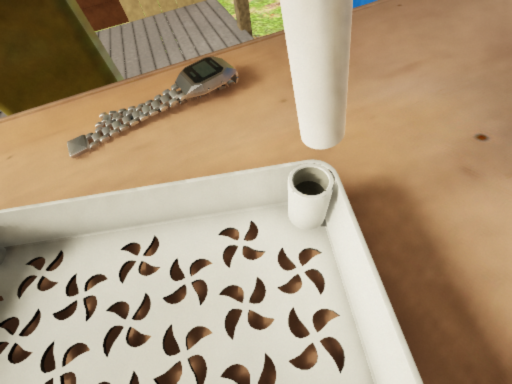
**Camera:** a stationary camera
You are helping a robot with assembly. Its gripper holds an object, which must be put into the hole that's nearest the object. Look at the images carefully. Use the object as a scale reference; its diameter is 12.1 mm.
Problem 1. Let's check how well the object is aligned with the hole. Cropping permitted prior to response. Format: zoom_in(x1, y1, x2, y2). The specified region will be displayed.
zoom_in(220, 0, 500, 280)
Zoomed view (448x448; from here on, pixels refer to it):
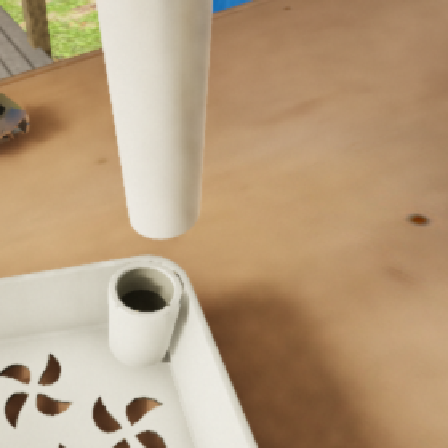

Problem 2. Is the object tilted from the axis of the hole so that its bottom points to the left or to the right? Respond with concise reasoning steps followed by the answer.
Bottom at (163, 214)
20 mm back along its center line: (158, 108)
If it were straight, that would be at (181, 102)
The difference has a component of 22.2 px to the left
At about 7.58 px/mm, that's 22.2 / 7.58 = 2.9 mm
Its top leans asin(2.9 / 20) = 8° that way, so its bottom points to the right
Answer: right

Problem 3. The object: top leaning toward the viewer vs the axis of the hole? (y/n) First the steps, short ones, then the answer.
Bottom at (163, 214)
20 mm back along its center line: (158, 108)
If it were straight, that would be at (181, 102)
The difference has a component of 4.4 px toward the viewer
At about 3.95 px/mm, that's 4.4 / 3.95 = 1.1 mm
Its top leans asin(1.1 / 20) = 3° that way, so its bottom points away from the viewer
Answer: yes

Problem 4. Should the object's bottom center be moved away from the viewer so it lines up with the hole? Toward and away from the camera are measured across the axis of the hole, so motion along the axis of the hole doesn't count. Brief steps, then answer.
Bottom at (163, 214), hole at (145, 287)
Gap along the axis ≈ 18.9 mm
Pushed straight in, it lands at (153, 279)
Its miss has a component of 9.7 px away from the viewer
Scale that way ≈ 3.58 px/mm
Offset = 9.7 / 3.58 = 2.7 mm
Answer: no
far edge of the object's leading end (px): (166, 191)
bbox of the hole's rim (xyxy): [117, 266, 174, 311]
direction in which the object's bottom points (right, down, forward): [0.27, 0.52, 0.81]
